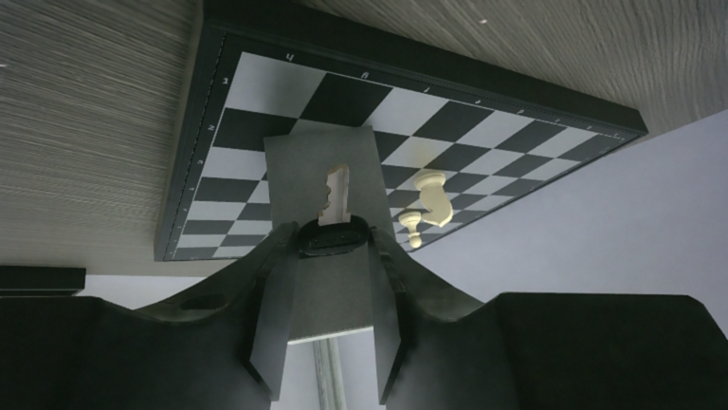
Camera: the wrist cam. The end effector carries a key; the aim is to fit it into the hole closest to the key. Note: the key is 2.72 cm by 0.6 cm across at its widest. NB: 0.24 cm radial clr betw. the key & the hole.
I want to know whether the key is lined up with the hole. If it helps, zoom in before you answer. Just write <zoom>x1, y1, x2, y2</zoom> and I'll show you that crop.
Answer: <zoom>240, 90, 470, 320</zoom>
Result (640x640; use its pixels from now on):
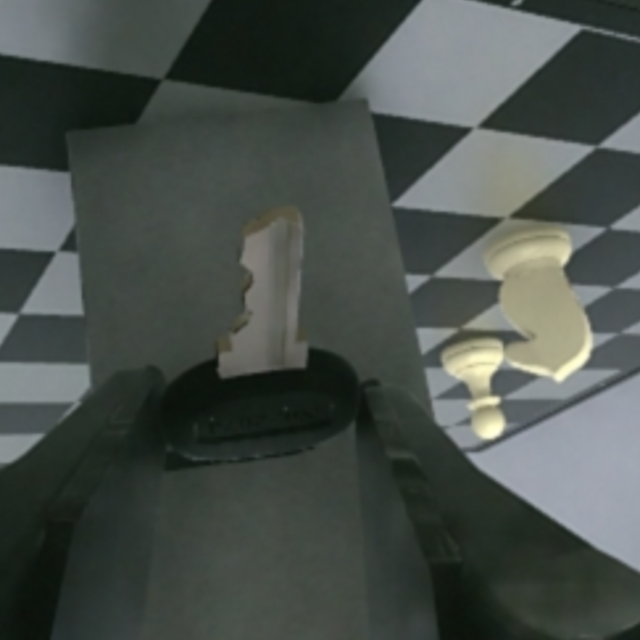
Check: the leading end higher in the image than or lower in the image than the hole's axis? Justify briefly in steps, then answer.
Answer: Leading end at (260, 442), hole at (234, 430)
Gap along the axis ≈ 26.9 mm
Pushed straight in, it lands at (261, 483)
Its miss has a component of 52.7 px toward the bottom of the picture
Scale that way ≈ 5.74 px/mm
Offset = 52.7 / 5.74 = 9.2 mm
Answer: Lower
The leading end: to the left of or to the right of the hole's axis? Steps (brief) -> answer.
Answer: Leading end at (260, 442), hole at (234, 430)
Gap along the axis ≈ 26.9 mm
Pushed straight in, it lands at (261, 483)
Its miss has a component of 28.7 px to the right
Scale that way ≈ 5.86 px/mm
Offset = 28.7 / 5.86 = 4.9 mm
Answer: Right
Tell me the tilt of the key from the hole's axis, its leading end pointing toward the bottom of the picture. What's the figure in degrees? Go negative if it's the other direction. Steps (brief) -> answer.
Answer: Leading end at (260, 442)
50 mm back along its center line: (263, 284)
If it were straight, that would be at (258, 316)
The difference has a component of 32.4 px toward the top of the picture
At about 8.9 px/mm, that's 32.4 / 8.9 = 3.6 mm
Its tail end leans asin(3.6 / 50) = 4° that way, so its leading end points toward the bottom of the picture
Answer: 4
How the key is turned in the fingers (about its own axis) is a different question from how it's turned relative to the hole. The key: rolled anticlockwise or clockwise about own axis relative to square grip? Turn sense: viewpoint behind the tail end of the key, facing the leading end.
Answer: Anticlockwise
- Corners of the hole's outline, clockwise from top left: (137, 414), (320, 387), (330, 446), (144, 475)
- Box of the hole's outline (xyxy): [137, 387, 330, 475]
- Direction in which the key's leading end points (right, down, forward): [-0.08, 0.43, 0.90]
